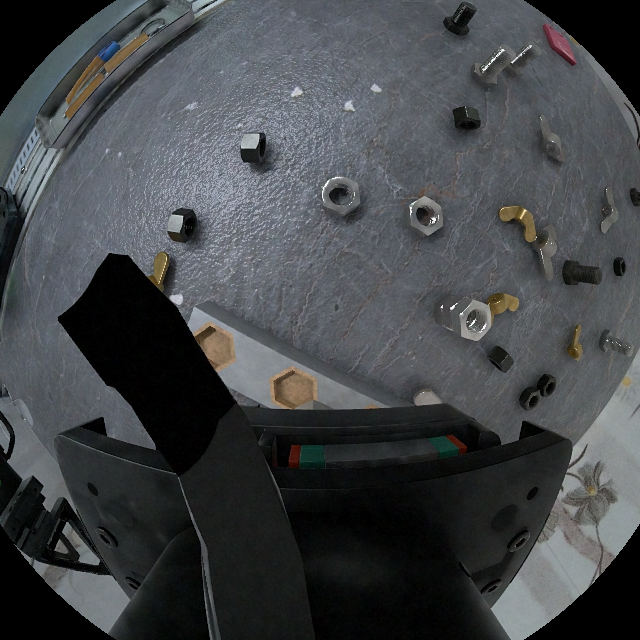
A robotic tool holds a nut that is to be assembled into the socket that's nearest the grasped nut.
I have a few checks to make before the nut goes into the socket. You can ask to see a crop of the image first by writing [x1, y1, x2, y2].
[220, 300, 380, 460]
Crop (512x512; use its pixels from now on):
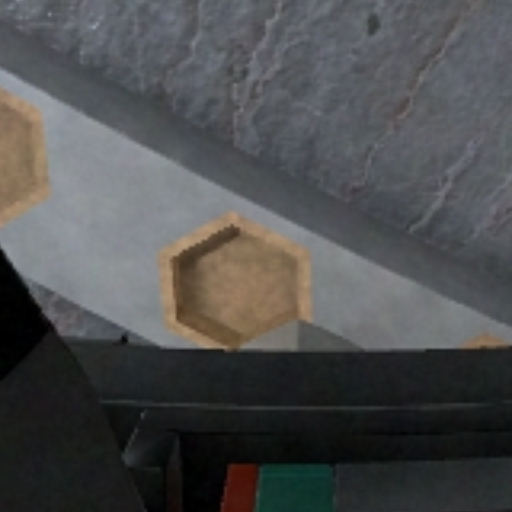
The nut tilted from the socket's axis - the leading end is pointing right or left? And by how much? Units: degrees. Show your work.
Leading end at (300,384)
10 mm back along its center line: (300,418)
If it were straight, that would be at (299,419)
The difference has a component of 0.2 px right
At about 6.37 px/mm, that's 0.2 / 6.37 = 0.0 mm
Its tail end leans asin(0.0 / 10) = 0° that way
Answer: 0°
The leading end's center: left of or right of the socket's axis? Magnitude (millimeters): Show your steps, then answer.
Leading end at (300,384), socket at (235,291)
Gap along the axis ≈ 30.3 mm
Pushed straight in, it lands at (302,300)
Its miss has a component of 67.9 px right
Scale that way ≈ 5.01 px/mm
Offset = 67.9 / 5.01 = 13.6 mm
Answer: 13.6 mm right
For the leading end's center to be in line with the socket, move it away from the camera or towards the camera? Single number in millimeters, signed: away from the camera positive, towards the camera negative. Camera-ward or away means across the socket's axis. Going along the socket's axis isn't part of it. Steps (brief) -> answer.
Leading end at (300,384), socket at (235,291)
Gap along the axis ≈ 30.3 mm
Pushed straight in, it lands at (302,300)
Its miss has a component of 2.2 px away from the camera
Scale that way ≈ 4.36 px/mm
Offset = 2.2 / 4.36 = 0.5 mm
Answer: -0.5
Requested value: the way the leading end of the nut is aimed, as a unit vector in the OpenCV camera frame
[-0.01, -0.18, 0.98]
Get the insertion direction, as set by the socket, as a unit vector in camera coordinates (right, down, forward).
[-0.01, -0.21, 0.98]
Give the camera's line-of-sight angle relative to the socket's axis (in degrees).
28
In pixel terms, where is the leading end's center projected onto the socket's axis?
(220,374)
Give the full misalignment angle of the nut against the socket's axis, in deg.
2
